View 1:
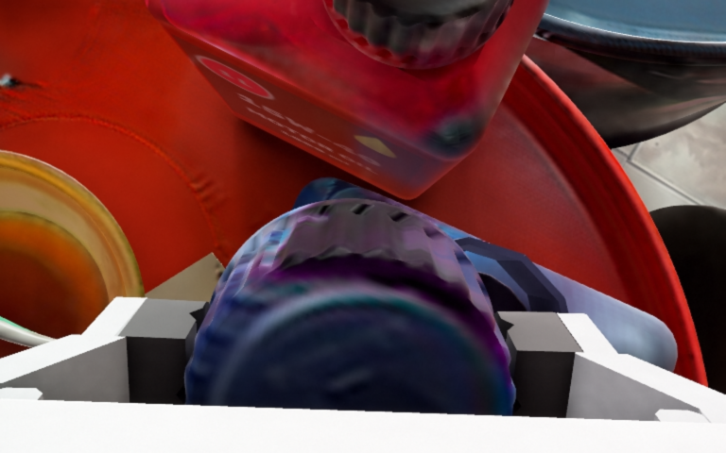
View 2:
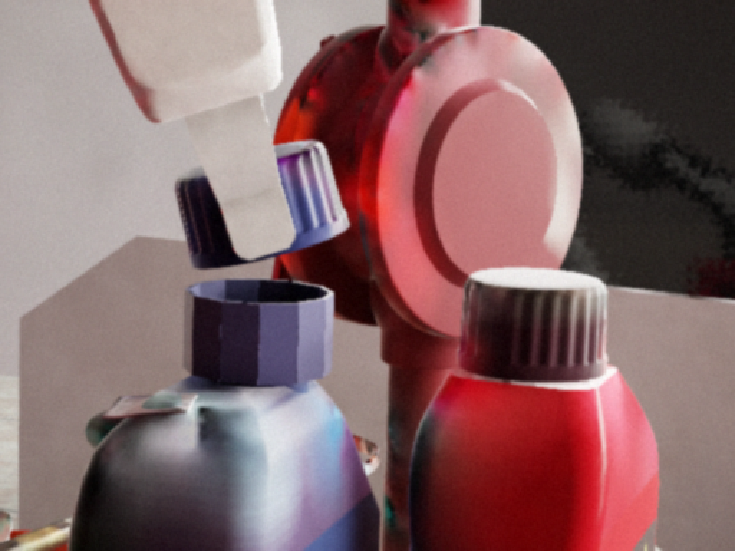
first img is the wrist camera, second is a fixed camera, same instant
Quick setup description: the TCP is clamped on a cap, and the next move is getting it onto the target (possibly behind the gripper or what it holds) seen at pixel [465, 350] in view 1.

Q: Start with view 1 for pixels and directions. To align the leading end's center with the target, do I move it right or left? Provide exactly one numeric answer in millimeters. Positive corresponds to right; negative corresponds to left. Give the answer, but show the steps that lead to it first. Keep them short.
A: Leading end at [350, 336], target at [465, 350]
Gap along the axis ≈ 10.2 mm
Pushed straight on, it lands at [350, 329]
Its miss has a component of 114.4 px left
Scale that way ≈ 5.34 px/mm
Offset = 114.4 / 5.34 = 21.4 mm
So: 21.4
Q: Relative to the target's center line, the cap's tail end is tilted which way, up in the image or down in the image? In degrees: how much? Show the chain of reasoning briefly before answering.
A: Leading end at [350, 336]
20 mm back along its center line: [350, 391]
If it were straight, that would be at [351, 353]
The difference has a component of 39.0 px down in the image
At about 7.01 px/mm, that's 39.0 / 7.01 = 5.6 mm
Its tail end leans asin(5.6 / 20) = 16° that way, so its leading end points up in the image
So: 16° down
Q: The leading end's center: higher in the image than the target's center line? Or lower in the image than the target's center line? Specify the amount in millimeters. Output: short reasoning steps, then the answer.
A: Leading end at [350, 336], target at [465, 350]
Gap along the axis ≈ 10.2 mm
Pushed straight on, it lands at [350, 329]
Its miss has a component of 21.3 px up in the image
Scale that way ≈ 5.37 px/mm
Offset = 21.3 / 5.37 = 4.0 mm
So: 4.0 mm higher
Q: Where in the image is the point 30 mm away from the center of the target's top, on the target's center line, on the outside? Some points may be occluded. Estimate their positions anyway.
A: [500, 380]
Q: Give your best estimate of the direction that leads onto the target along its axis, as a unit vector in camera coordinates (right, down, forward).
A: [-0.02, 0.04, 1.00]
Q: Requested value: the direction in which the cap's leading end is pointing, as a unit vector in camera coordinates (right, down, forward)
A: [-0.01, -0.24, 0.97]
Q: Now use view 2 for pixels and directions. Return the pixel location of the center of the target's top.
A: [259, 290]
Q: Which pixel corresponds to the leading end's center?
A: [270, 244]
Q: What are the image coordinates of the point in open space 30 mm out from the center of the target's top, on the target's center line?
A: [262, 186]
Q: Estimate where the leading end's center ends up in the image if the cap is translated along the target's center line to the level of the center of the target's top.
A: [269, 278]
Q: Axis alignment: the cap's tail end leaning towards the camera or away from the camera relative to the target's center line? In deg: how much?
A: 0°
